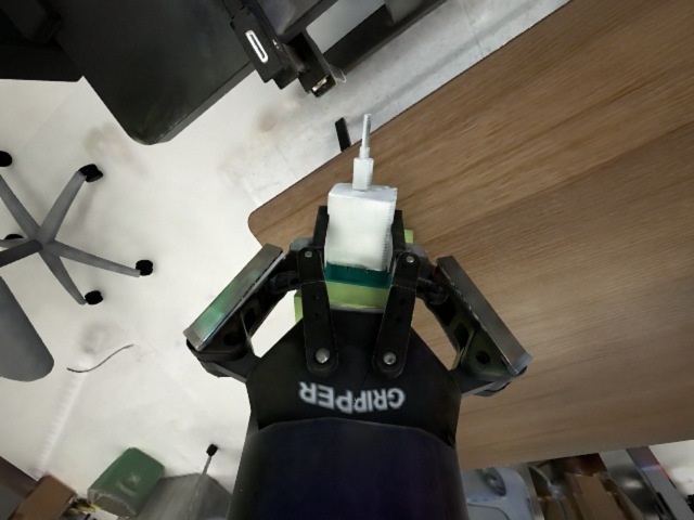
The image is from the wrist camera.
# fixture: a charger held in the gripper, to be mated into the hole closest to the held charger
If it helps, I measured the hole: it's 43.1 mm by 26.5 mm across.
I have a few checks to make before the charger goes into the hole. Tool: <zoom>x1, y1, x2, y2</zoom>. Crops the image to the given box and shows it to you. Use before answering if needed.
<zoom>170, 30, 480, 340</zoom>
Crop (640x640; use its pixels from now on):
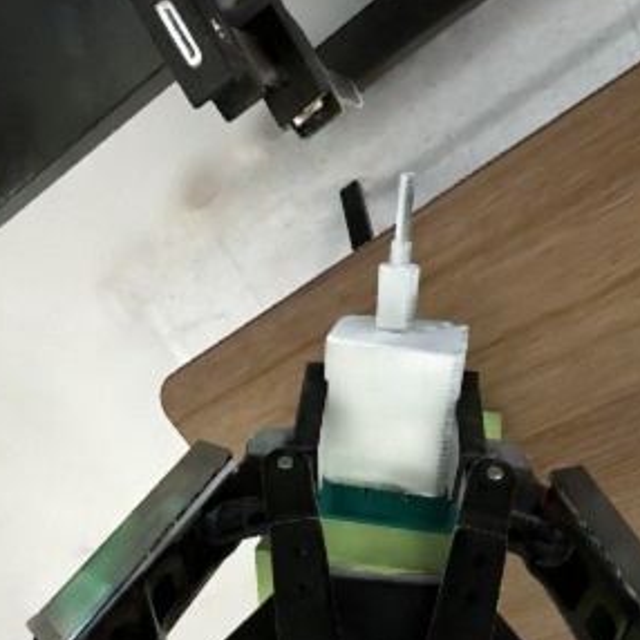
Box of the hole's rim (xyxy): [312, 474, 453, 529]
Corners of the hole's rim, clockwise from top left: (331, 474), (453, 487), (447, 529), (312, 513)
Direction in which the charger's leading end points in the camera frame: [-0.04, 0.83, 0.56]
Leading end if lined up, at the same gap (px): (385, 497)
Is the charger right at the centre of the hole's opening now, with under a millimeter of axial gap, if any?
Yes
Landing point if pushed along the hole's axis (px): (385, 495)
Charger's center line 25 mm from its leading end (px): (390, 428)
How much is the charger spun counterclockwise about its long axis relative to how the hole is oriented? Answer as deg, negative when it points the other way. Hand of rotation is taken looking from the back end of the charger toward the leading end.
+1.2
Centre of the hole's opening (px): (385, 499)
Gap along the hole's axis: 1 mm
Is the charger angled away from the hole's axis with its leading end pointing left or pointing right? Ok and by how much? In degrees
1.5° left
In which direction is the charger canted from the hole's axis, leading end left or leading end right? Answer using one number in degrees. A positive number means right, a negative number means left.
-1.5
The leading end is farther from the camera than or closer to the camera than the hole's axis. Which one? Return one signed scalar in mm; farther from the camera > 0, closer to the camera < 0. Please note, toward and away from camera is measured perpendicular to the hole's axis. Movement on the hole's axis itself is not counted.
+2
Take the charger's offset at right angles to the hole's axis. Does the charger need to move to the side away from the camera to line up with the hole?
No
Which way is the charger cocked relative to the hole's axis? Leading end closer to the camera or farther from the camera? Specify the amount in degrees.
5.3° farther
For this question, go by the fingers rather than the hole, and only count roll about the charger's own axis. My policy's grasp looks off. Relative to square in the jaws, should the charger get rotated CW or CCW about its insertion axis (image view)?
CCW
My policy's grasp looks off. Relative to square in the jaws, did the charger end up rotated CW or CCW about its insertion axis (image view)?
CW
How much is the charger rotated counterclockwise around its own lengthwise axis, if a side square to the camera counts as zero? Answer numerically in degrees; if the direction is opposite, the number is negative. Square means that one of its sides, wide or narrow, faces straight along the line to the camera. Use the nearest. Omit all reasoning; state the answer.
-5.3
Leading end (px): (385, 493)
